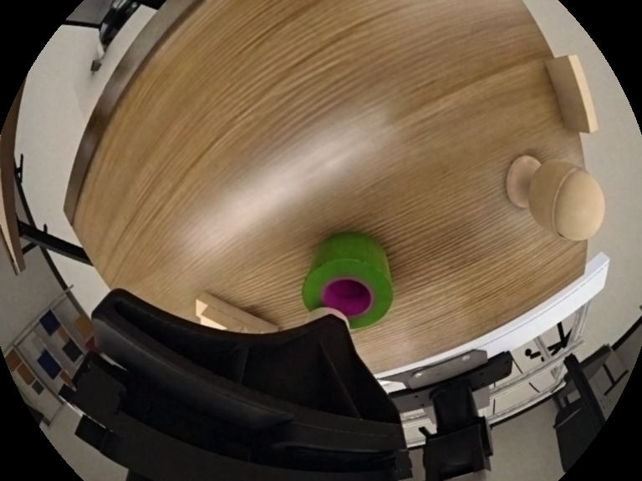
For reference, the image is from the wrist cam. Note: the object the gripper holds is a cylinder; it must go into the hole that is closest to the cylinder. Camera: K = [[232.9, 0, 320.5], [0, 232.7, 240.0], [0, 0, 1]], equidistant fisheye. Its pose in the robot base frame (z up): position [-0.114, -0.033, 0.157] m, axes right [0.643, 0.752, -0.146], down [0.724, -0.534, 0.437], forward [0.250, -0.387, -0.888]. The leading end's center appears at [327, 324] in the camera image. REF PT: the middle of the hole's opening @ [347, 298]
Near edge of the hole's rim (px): [350, 279]
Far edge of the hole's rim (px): [344, 315]
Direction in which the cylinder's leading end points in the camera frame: [0.15, -0.31, 0.94]
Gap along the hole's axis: 8 mm
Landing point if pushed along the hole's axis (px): [328, 316]

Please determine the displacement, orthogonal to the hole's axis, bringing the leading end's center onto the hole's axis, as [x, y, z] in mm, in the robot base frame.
[-6.3, 20.5, 0.0]

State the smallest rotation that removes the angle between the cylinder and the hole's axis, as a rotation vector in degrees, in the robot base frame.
[5, 6, 0]

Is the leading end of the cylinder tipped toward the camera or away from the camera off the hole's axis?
Away

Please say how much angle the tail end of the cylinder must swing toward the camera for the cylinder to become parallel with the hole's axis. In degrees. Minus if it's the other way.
-8

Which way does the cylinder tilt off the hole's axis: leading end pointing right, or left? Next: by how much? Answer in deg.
Right, 1°

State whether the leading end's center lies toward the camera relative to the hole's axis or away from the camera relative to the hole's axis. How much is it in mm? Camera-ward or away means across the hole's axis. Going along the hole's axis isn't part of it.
Away, 19 mm

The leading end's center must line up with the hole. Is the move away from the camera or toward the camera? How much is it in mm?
Toward, 19 mm

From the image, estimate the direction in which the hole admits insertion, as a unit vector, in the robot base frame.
[0.00, 0.00, -1.00]
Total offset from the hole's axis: 21 mm
